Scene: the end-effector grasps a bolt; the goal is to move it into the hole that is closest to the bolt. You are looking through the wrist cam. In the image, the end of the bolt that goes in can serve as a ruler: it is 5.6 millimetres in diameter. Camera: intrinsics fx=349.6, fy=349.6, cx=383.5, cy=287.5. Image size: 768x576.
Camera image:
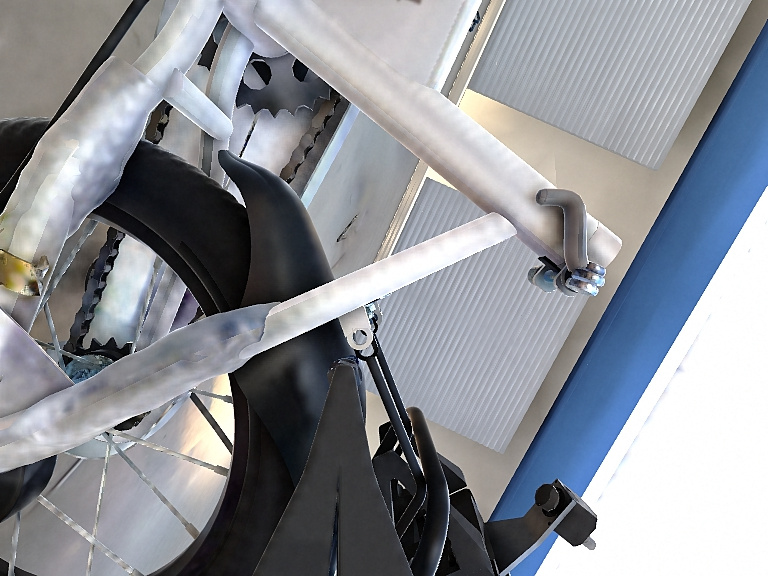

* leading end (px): (351, 362)
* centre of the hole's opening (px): (359, 337)
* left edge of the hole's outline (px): (351, 337)
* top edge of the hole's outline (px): (359, 329)
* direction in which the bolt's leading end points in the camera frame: [0.04, -0.05, 1.00]
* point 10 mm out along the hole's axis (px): (357, 342)

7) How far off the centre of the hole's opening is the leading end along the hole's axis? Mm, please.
Can't tell exactly when looking along the axis: roughly 17 to 34 mm. A side view would settle it.
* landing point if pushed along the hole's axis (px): (359, 346)

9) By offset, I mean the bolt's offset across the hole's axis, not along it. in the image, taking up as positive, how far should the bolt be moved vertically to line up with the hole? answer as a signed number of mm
+4.2 mm

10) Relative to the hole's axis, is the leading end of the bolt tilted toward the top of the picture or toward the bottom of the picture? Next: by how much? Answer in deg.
Unclear from this view: probably between 25 degrees up and 6 degrees down. I'd look again from closer, or from another side.

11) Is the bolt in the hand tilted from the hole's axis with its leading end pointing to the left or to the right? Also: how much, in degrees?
Hard to tell from this view: probably between 19 degrees left and 12 degrees right. I'd look again from closer, or from another side.
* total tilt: 1 degree
